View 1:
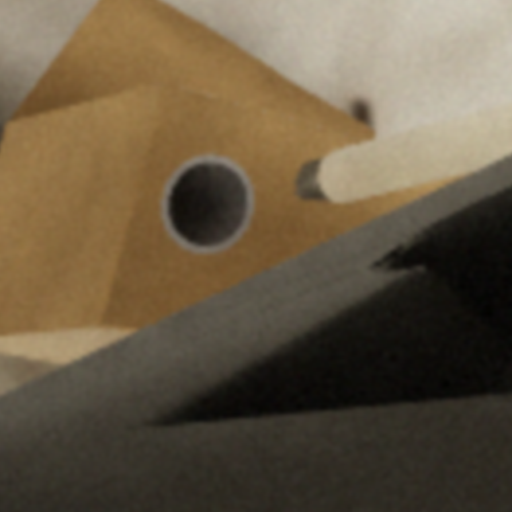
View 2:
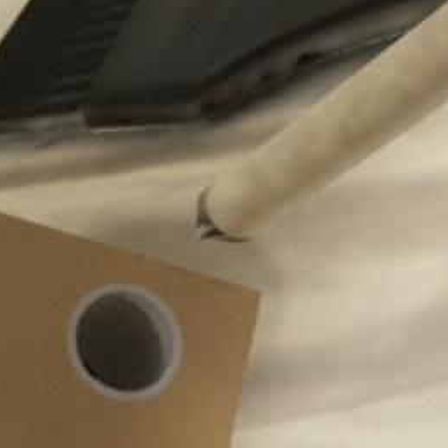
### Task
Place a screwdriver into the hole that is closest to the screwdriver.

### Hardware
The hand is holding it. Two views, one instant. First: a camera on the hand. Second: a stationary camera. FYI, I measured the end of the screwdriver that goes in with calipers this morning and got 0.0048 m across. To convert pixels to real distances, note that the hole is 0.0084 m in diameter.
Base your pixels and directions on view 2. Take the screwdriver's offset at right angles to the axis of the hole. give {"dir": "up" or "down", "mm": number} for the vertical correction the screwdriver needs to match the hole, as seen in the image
{"dir": "down", "mm": 3}
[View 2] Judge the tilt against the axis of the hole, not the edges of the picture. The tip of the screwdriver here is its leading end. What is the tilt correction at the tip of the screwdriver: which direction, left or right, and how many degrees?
Right, 3°
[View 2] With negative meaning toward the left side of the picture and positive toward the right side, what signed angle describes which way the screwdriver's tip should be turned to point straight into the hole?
+3°
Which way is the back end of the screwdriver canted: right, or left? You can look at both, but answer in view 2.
It's canted right.
